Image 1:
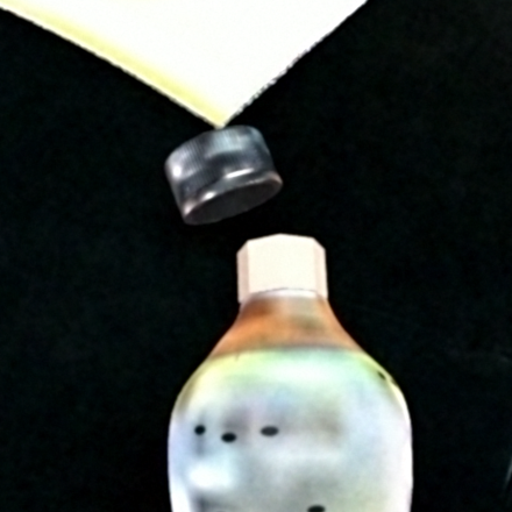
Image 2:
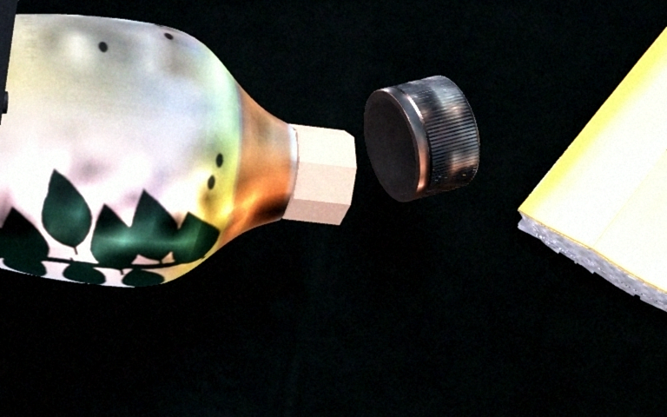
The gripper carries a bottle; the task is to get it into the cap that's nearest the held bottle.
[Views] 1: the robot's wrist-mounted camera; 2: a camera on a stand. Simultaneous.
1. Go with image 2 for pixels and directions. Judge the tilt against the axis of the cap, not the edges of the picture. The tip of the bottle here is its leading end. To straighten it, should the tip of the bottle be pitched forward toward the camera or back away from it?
The tip should be pitched back away from the camera.
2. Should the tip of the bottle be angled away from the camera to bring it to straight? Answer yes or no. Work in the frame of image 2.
yes
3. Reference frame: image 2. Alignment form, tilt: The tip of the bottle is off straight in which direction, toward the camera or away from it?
The tip is off straight by 7° toward the camera.
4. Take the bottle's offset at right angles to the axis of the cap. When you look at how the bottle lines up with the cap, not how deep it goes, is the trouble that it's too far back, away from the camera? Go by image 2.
No
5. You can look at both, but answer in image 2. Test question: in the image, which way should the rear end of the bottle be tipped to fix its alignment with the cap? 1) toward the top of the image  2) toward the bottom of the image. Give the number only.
2
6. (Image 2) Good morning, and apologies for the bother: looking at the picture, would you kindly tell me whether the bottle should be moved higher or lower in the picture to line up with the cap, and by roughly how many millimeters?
Higher, by 4.6 mm
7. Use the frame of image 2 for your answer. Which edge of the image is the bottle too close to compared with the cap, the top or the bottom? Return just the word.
bottom
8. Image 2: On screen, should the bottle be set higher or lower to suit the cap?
higher
